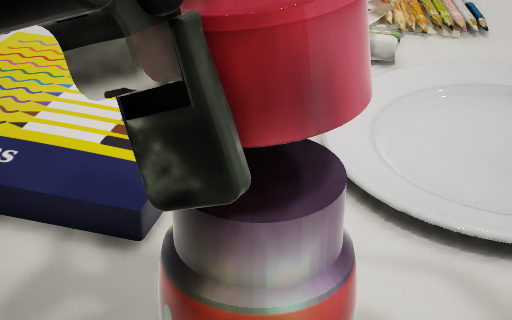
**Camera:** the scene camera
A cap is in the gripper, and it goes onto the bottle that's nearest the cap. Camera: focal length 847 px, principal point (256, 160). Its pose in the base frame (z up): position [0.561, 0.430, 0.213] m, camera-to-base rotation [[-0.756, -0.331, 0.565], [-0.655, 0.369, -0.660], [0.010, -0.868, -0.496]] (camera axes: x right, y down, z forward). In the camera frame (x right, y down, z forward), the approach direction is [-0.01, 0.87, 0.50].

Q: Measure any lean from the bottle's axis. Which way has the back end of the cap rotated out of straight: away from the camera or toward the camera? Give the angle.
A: Away from the camera, 5°
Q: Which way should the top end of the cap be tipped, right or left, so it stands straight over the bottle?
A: It should be tipped right.
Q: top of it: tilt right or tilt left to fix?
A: right
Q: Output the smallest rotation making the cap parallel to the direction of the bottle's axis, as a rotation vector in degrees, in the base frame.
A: [1, -8, 0]
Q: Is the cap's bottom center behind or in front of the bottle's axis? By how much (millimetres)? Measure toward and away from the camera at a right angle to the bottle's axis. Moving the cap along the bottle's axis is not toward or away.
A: 0.1 mm behind
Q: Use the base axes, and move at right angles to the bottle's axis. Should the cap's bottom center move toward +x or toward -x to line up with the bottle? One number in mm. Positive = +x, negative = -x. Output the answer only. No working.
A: -0.1
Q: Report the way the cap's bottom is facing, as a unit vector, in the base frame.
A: [-0.15, -0.02, -0.99]
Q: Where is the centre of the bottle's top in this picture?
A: (259, 171)
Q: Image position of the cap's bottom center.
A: (259, 101)
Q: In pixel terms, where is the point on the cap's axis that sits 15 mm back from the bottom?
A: (252, 37)
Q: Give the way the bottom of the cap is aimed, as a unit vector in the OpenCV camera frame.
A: [0.11, 0.90, 0.42]
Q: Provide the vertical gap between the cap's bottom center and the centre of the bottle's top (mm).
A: 18.5
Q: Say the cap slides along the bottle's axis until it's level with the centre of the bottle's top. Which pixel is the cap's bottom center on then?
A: (258, 171)
